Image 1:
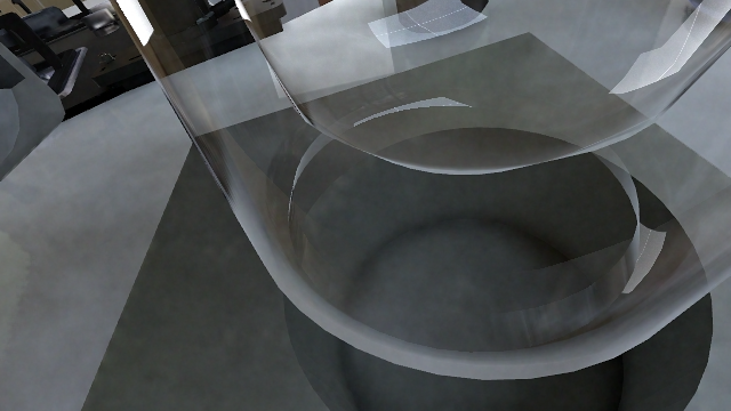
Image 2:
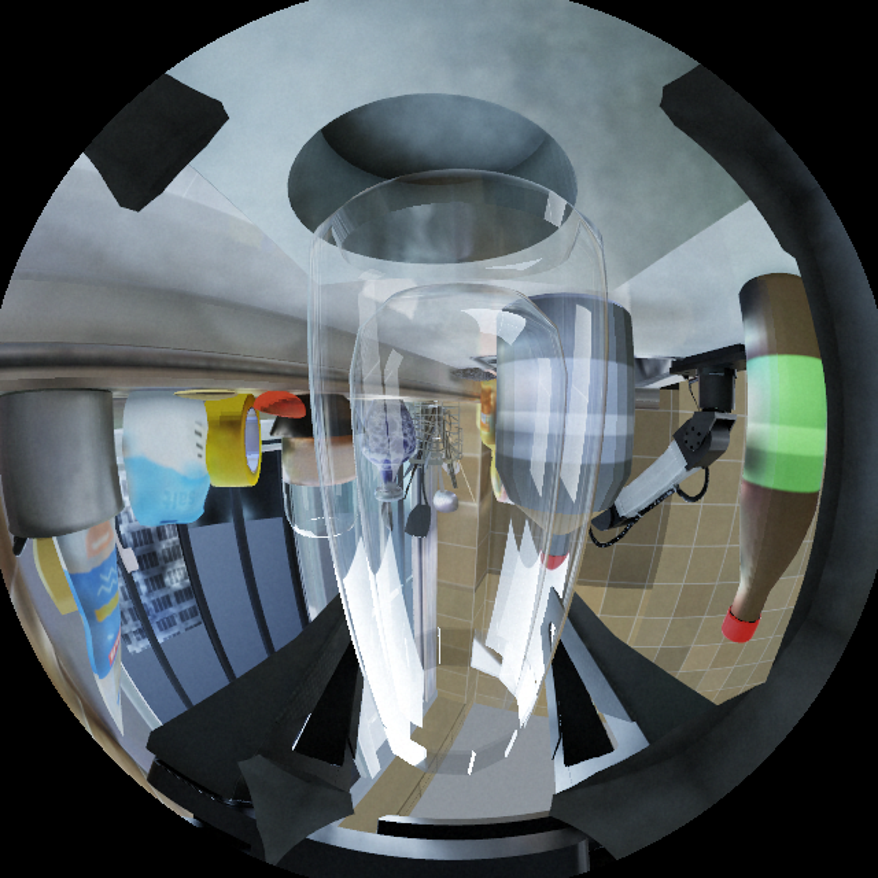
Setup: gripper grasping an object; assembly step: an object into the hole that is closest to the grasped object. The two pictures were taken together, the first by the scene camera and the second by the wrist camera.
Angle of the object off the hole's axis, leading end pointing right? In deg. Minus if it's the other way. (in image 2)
-1
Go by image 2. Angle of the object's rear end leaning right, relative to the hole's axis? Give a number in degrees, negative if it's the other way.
1
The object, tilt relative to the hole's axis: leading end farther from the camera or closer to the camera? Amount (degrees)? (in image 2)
9° closer
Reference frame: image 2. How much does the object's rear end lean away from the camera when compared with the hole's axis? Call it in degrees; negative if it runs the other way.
9
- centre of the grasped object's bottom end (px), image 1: (446, 187)
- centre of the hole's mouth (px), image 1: (457, 242)
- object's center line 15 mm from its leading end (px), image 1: (454, 101)
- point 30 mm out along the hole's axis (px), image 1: (443, 72)
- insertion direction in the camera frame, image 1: [0.25, 0.65, 0.72]
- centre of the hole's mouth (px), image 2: (431, 205)
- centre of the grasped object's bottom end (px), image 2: (456, 234)
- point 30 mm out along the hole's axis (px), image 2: (429, 330)
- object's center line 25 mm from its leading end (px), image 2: (458, 348)
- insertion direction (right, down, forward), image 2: [0.01, -1.00, -0.09]
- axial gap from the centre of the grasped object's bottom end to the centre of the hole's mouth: 8.0 mm
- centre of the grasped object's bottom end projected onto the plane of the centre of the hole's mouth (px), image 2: (456, 206)
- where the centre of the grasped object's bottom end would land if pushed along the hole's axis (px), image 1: (449, 218)
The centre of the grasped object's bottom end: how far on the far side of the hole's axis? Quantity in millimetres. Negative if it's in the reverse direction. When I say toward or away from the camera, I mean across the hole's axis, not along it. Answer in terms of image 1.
5.2
